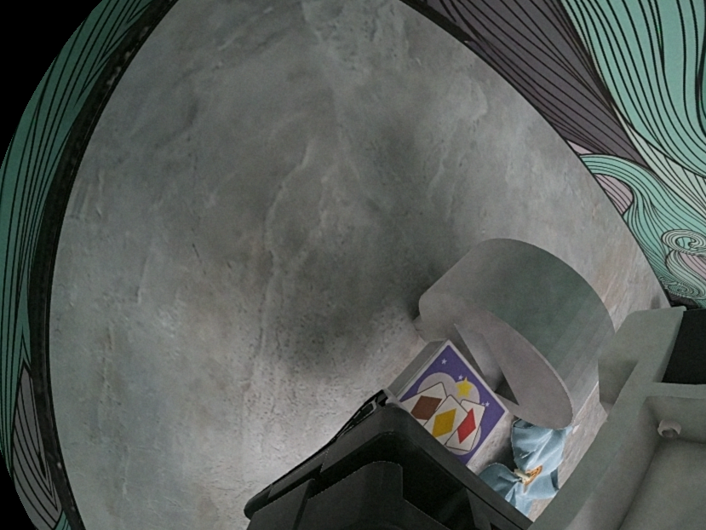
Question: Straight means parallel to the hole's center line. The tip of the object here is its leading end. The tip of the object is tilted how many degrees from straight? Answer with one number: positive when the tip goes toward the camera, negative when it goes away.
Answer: -6°
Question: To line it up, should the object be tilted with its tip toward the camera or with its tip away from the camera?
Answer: Tilt it 6° with its tip toward the camera.
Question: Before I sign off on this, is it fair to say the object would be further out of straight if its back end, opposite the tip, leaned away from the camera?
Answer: No
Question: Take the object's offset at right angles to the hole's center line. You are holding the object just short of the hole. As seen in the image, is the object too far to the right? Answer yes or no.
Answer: No
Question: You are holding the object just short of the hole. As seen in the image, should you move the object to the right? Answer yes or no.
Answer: Yes
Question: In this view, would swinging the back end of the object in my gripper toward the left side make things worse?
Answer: No
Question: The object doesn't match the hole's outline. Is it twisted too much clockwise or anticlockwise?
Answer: anticlockwise
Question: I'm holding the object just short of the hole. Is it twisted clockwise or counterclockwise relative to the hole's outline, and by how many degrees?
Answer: Counterclockwise, 19 degrees.
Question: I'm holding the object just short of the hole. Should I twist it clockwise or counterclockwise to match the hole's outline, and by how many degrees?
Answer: Clockwise, 19 degrees.
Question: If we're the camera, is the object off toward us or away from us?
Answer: away from us
